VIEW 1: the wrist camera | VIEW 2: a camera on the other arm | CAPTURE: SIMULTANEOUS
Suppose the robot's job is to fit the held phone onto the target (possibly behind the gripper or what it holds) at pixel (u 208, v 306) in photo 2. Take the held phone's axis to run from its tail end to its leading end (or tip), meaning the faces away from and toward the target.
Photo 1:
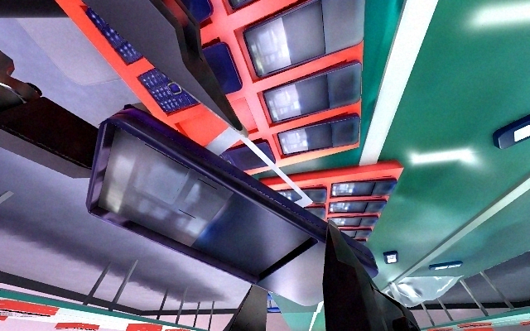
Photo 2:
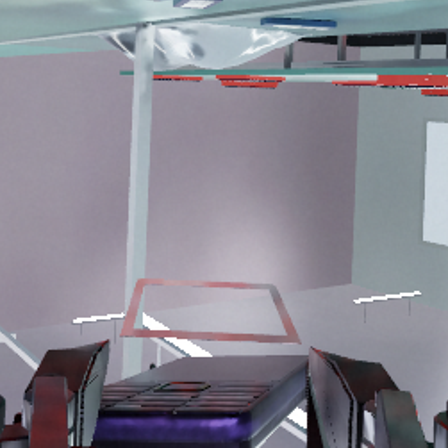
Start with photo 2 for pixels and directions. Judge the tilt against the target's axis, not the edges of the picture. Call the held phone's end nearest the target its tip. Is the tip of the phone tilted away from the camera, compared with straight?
Yes

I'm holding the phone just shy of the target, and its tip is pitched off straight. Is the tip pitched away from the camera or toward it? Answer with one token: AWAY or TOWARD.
AWAY

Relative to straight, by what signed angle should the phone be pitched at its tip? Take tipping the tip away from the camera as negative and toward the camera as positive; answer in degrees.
+12°

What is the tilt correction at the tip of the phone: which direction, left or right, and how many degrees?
Right, 5°

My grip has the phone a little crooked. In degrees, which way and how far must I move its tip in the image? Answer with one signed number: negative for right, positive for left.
-5°
